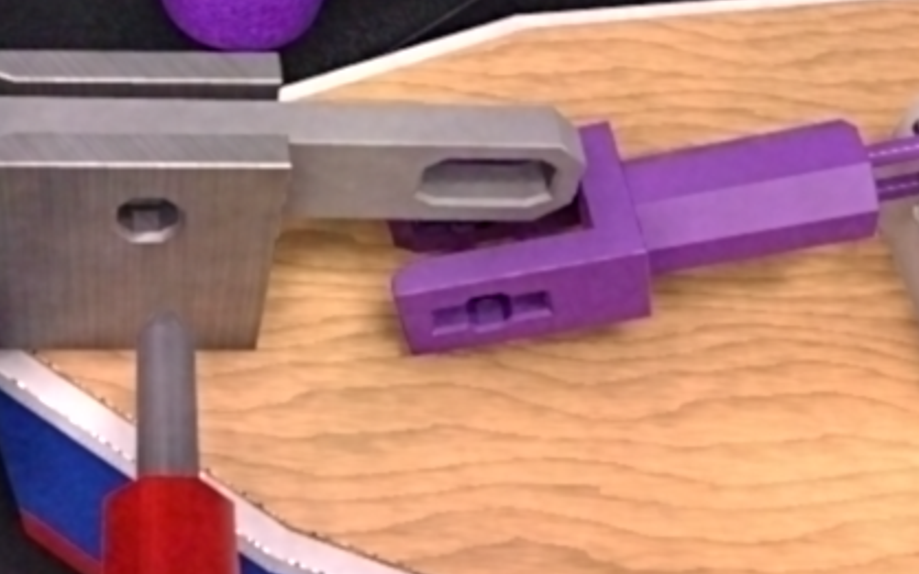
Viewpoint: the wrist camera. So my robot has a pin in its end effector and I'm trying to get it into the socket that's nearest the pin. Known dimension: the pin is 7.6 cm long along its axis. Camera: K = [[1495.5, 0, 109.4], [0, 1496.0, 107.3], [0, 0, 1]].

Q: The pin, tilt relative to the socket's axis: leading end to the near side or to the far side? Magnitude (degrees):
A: far side, 12 degrees
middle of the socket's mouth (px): [148, 219]
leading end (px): [164, 318]
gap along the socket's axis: 17 mm
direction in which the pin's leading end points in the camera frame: [0.02, -0.62, 0.78]
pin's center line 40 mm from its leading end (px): [169, 560]
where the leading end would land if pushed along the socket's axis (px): [161, 218]
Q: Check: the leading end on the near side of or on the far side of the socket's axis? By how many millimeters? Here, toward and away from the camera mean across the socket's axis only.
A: 0 mm
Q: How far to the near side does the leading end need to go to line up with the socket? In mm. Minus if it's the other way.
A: 0
